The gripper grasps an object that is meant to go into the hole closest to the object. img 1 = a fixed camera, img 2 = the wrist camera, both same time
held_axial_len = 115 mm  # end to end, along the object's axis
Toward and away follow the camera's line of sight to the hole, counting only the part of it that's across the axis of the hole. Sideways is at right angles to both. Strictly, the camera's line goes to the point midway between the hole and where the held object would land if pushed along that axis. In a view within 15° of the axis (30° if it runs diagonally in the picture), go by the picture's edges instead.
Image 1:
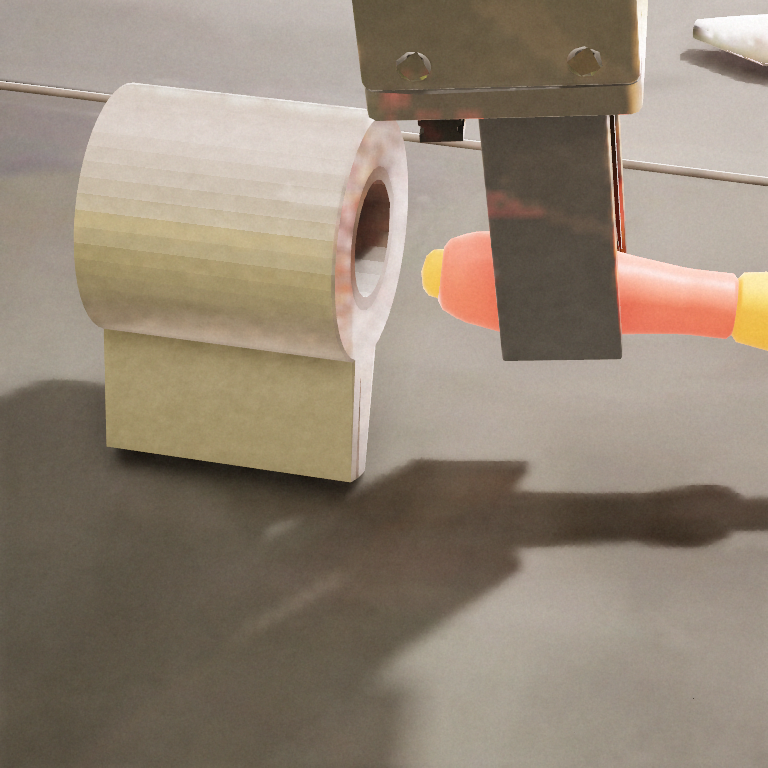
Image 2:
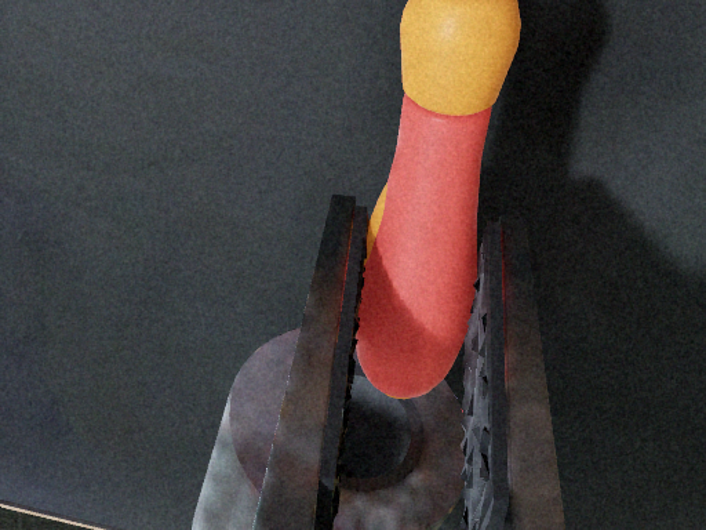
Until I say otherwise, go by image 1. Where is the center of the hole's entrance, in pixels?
(372, 237)
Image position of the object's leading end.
(421, 271)
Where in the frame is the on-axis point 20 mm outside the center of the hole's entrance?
(468, 249)
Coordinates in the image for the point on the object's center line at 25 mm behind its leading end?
(545, 285)
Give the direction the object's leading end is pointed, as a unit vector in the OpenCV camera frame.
[-0.99, -0.11, 0.03]
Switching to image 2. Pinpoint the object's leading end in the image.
(398, 388)
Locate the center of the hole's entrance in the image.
(353, 423)
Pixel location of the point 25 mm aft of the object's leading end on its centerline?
(415, 290)
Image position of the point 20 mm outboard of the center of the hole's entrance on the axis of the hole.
(381, 367)
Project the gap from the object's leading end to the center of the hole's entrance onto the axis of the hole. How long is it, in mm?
11.7 mm
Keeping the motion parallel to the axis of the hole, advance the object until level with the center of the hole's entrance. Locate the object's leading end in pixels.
(381, 419)
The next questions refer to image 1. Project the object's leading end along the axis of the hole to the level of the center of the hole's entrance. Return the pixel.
(365, 264)
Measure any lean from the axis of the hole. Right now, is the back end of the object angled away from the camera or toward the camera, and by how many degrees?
Away from the camera, 14 degrees
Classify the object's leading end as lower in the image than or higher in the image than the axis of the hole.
Lower
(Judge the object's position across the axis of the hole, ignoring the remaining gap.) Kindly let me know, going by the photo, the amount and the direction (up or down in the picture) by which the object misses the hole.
Down, 5.5 mm
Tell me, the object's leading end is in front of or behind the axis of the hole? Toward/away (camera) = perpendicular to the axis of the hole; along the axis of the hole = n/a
In front
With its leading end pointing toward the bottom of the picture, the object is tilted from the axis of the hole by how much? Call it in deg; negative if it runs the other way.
1
